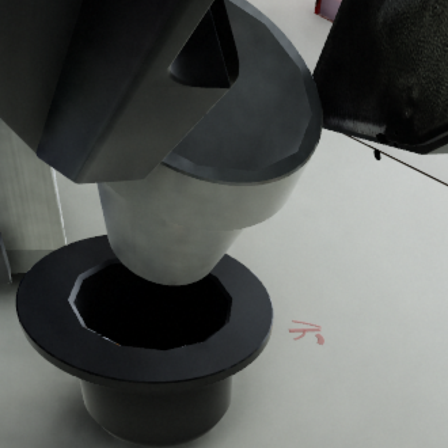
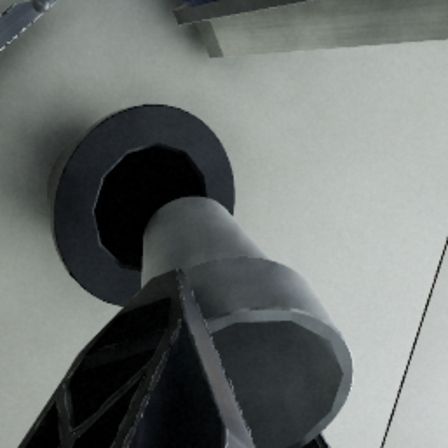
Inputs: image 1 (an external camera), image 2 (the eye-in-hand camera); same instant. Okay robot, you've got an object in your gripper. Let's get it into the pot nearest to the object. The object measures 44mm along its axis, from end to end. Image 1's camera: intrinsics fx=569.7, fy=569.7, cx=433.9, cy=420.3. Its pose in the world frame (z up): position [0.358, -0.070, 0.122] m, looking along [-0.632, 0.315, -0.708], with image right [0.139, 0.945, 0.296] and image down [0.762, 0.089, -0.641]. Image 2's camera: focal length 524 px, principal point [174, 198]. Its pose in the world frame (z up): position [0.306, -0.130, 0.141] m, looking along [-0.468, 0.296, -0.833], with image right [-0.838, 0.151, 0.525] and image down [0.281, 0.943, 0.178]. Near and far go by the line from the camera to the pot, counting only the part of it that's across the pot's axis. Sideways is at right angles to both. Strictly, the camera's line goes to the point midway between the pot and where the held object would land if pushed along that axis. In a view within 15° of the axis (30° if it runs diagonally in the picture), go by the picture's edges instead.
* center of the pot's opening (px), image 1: [155, 299]
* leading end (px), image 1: [165, 239]
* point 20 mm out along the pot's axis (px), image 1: [149, 217]
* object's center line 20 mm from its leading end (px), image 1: [180, 179]
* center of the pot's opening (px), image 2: [154, 209]
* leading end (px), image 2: [189, 236]
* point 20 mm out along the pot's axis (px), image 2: [201, 227]
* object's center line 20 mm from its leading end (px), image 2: [209, 294]
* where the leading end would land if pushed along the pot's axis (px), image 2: [152, 220]
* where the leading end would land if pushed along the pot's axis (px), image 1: [168, 303]
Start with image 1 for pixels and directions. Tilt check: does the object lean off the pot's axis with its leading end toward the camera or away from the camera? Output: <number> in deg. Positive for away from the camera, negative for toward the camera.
+26
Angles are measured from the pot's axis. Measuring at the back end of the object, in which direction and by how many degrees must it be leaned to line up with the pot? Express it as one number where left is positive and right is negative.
+7°
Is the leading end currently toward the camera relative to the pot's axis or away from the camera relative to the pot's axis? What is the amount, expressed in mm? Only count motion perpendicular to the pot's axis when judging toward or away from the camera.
toward, 1.4 mm
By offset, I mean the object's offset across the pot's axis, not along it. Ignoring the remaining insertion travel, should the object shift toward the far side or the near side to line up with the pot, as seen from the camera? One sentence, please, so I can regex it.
It should shift toward the far side.
